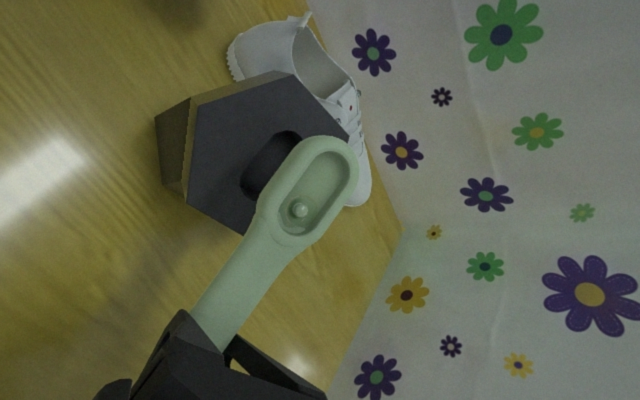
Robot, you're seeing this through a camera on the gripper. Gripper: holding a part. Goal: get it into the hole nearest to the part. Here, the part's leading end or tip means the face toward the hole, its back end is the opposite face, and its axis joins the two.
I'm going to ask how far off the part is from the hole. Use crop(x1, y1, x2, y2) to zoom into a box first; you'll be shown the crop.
crop(210, 80, 350, 220)
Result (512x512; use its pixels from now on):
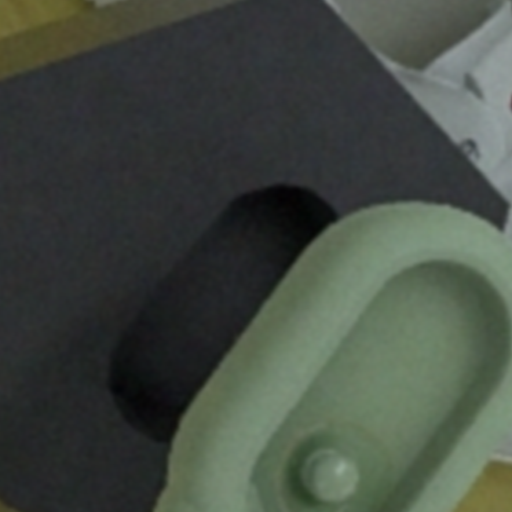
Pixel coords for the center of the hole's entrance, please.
[235, 319]
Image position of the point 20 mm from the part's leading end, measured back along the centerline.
[339, 395]
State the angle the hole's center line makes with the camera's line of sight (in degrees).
26
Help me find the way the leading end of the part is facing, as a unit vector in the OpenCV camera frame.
[-0.35, -0.20, 0.92]
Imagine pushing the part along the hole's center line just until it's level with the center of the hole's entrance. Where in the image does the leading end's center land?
[254, 327]
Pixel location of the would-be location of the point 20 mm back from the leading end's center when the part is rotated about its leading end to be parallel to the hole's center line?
[349, 420]
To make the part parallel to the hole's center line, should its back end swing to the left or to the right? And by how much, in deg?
4 degrees right
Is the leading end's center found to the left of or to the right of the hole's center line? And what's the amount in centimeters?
0.38 cm right
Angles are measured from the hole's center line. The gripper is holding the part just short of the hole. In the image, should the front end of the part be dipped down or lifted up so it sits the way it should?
up
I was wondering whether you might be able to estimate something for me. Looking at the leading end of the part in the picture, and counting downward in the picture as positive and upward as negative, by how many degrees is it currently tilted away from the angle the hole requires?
+13°
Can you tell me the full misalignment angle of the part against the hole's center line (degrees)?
14
